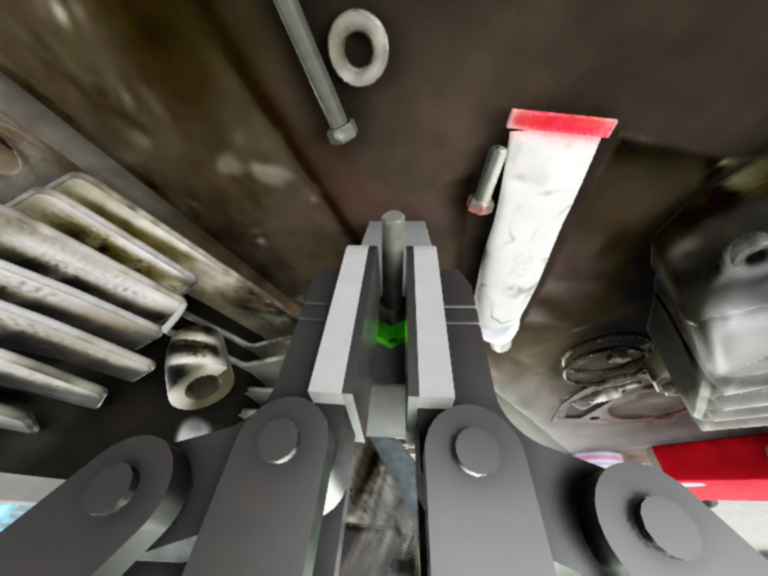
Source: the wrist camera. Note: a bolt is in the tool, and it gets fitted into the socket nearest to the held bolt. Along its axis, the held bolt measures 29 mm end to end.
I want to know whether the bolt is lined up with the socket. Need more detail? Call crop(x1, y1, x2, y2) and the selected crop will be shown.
crop(290, 190, 460, 360)
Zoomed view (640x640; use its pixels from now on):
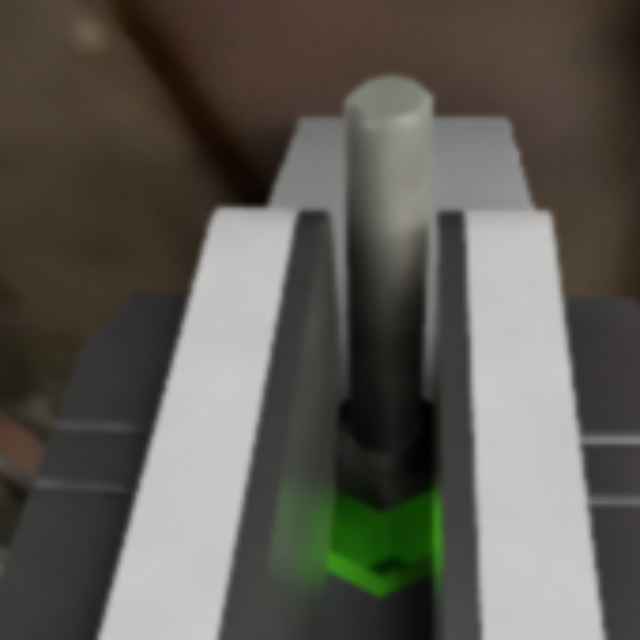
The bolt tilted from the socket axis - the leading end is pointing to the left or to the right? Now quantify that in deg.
left, 1°
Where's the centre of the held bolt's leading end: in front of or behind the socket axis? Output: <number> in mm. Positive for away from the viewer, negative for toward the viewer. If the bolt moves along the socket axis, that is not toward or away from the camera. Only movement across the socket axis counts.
2.0
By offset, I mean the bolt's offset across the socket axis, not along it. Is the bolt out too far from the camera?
Yes
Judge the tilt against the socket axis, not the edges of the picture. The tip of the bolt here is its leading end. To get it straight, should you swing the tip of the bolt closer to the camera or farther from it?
farther
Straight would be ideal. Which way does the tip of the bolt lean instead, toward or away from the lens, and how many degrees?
Toward the lens, 5°
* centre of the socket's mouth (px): (384, 498)
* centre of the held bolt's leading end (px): (385, 468)
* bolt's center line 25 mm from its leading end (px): (382, 173)
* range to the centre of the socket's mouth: 8.1 cm
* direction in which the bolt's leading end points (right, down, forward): [0.03, 0.74, 0.67]
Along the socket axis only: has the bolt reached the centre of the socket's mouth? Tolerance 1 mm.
yes
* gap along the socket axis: 0.9 mm
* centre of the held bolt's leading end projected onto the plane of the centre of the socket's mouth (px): (385, 475)
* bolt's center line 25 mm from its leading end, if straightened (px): (375, 196)
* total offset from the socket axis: 2.0 mm
